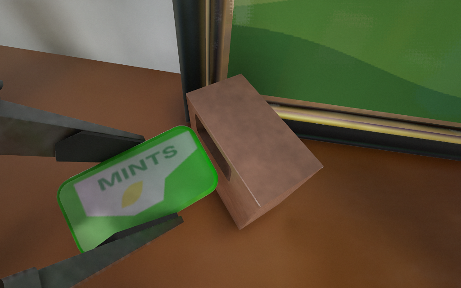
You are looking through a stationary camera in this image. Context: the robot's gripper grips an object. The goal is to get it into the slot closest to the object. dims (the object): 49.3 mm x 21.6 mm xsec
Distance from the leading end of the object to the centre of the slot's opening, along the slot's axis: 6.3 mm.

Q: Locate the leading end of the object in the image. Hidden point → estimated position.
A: (205, 153)
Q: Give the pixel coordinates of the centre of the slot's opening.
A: (211, 147)
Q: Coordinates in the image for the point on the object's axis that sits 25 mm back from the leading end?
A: (172, 171)
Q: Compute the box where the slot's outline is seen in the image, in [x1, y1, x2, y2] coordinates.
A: [194, 112, 232, 182]
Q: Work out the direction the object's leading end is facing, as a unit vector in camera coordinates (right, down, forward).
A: [0.86, -0.46, 0.21]
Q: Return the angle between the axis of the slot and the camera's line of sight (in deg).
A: 76
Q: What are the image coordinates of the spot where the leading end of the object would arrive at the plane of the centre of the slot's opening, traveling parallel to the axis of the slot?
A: (213, 149)
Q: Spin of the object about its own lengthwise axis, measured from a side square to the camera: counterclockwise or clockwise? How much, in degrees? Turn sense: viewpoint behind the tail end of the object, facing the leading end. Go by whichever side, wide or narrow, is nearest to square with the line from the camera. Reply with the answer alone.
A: 7 deg counterclockwise
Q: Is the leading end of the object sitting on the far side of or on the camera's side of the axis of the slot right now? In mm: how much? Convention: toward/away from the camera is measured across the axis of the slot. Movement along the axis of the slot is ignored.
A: Hard to tell from this view: somewhere between 12.0 mm to the camera's side and 1.0 mm to the far side. I'd look again from closer, or from another side.
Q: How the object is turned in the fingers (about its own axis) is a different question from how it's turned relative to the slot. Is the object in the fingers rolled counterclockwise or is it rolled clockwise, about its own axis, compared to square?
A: clockwise
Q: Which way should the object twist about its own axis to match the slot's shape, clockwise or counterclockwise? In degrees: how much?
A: 18 deg counterclockwise
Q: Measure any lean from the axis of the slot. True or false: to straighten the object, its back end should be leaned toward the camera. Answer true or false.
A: true
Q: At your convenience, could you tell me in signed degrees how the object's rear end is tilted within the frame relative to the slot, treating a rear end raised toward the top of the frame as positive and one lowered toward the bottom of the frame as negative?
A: -2°
